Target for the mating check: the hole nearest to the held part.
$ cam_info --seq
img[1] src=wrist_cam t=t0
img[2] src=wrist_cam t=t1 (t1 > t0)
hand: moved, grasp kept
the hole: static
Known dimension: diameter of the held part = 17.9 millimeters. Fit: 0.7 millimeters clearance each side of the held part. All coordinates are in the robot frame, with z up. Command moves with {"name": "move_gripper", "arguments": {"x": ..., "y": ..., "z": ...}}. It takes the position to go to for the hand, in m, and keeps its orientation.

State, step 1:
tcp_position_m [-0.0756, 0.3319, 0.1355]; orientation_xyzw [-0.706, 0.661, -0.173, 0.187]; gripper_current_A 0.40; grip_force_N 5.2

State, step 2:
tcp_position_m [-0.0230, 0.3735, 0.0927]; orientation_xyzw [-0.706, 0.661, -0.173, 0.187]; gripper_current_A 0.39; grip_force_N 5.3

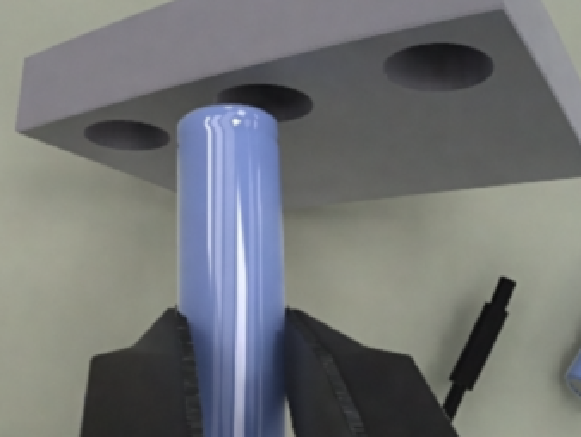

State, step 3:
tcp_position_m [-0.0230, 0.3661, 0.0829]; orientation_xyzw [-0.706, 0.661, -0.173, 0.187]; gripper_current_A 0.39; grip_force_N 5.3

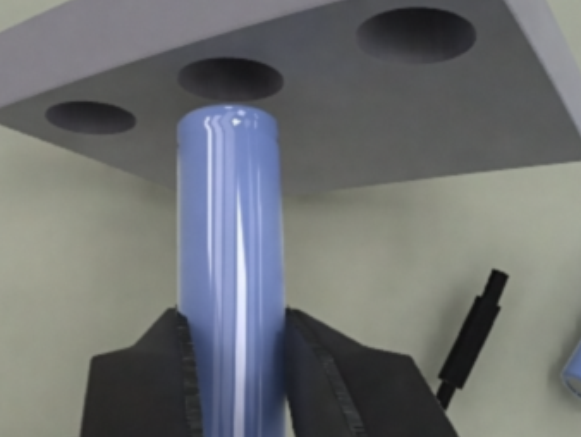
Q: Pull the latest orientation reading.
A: [-0.706, 0.661, -0.173, 0.187]

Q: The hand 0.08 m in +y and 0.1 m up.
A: {"name": "move_gripper", "arguments": {"x": -0.0230, "y": 0.4461, "z": 0.1829}}

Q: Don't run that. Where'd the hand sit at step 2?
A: [-0.0230, 0.3735, 0.0927]
